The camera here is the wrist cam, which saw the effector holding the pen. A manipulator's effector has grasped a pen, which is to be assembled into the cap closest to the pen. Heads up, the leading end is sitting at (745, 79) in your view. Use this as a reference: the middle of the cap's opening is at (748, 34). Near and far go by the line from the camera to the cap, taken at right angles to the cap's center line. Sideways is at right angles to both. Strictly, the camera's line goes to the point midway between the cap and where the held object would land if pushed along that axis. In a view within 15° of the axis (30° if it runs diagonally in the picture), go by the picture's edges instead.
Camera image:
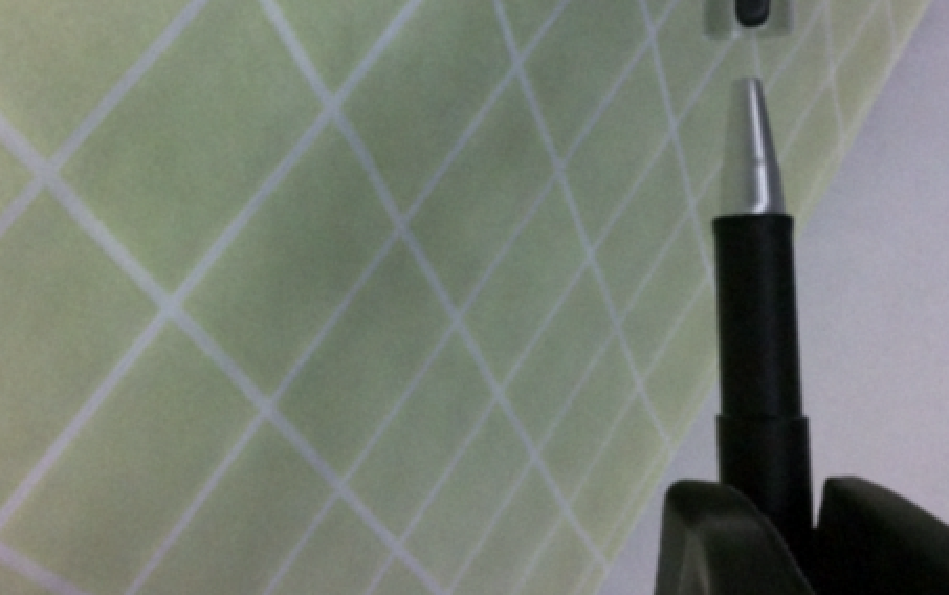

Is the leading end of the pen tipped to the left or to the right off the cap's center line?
Left
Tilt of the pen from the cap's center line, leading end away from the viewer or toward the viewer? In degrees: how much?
Away, 8.6°
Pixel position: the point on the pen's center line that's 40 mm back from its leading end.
(762, 446)
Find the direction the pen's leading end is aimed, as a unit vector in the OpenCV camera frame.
[0.00, -0.99, 0.12]
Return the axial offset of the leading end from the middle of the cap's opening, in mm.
4.9 mm
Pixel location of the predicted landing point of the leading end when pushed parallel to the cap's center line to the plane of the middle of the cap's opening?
(744, 35)
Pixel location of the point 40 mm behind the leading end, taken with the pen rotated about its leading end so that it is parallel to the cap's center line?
(749, 437)
